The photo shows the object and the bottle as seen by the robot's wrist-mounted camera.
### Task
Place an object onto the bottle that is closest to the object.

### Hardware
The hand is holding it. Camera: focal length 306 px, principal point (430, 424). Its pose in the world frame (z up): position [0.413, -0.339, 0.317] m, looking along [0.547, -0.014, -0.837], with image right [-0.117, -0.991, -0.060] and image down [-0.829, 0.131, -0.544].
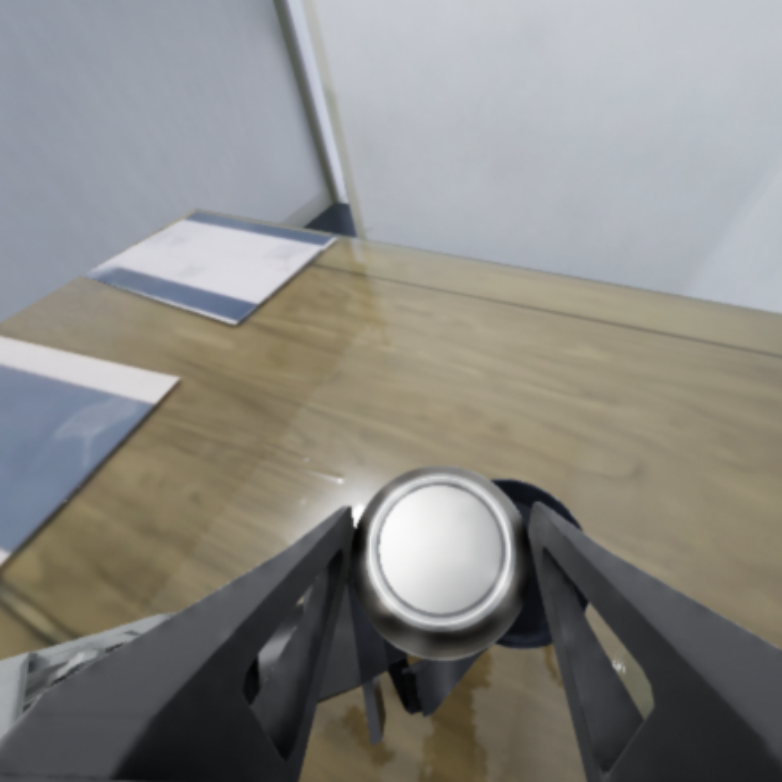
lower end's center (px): (440, 550)
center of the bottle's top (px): (510, 551)
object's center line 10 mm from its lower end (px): (440, 544)
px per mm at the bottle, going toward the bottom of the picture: 2.9
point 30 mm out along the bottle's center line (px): (526, 531)
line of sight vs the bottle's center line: 15 deg
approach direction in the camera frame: [0.06, 0.54, 0.84]
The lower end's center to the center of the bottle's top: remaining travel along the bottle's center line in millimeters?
Unclear from nearly end-on: probably 1 to 15 mm. A side view would help.
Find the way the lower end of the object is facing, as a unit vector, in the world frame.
[-0.01, 0.02, -1.00]
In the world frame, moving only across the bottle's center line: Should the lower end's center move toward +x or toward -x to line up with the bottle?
-x
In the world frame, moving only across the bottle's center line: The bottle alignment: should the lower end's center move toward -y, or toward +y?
-y
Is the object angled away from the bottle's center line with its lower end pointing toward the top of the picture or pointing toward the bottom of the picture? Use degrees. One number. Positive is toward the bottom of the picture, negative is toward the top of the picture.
1
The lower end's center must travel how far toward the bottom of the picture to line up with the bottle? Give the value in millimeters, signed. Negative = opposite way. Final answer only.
0.0
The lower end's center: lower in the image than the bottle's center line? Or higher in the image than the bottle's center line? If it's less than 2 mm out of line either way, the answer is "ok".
ok
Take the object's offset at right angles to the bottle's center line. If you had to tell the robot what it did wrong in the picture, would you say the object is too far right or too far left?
I'd say it's too far left.
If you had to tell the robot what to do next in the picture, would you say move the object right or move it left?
I'd say move it right.
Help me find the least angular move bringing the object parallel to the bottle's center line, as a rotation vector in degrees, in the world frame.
[-1, -1, 0]
